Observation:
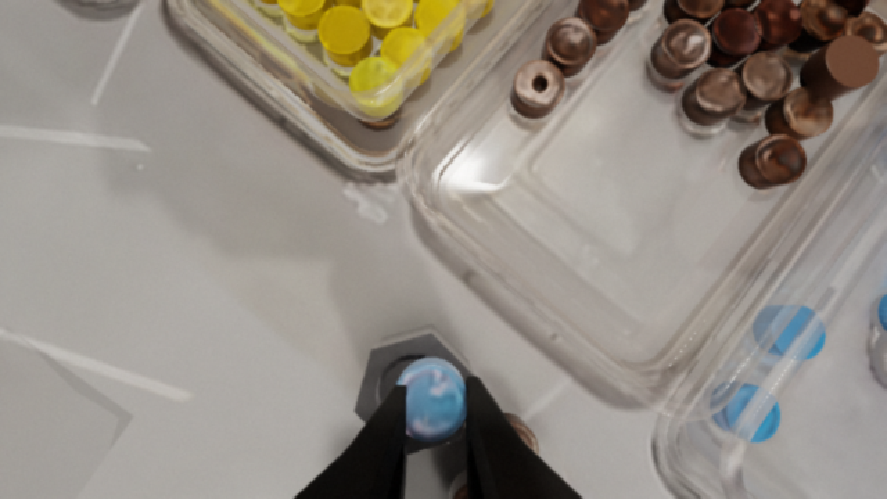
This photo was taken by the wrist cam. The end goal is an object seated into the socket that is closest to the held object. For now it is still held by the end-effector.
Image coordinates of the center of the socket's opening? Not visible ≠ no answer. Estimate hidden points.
(415, 394)

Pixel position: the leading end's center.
(431, 391)

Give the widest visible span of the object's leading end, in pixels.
70 px

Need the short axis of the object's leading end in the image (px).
68 px

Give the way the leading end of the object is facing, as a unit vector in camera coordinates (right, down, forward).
[-0.01, 0.10, 1.00]

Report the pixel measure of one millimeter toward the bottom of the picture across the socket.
3.5

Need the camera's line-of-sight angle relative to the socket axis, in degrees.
14.3 deg

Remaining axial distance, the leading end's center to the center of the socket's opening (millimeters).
Can't tell exactly when looking along the axis: about 1 to 15 mm. A look from the side would help.

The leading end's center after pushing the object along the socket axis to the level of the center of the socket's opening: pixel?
(431, 387)

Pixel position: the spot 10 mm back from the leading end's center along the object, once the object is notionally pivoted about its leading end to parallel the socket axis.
(430, 401)

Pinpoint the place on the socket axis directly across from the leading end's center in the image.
(414, 399)

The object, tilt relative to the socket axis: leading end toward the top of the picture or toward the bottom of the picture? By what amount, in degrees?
down, 0.5 deg

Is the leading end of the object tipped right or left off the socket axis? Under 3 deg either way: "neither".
neither

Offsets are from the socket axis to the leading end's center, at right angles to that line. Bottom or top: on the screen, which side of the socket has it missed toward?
top
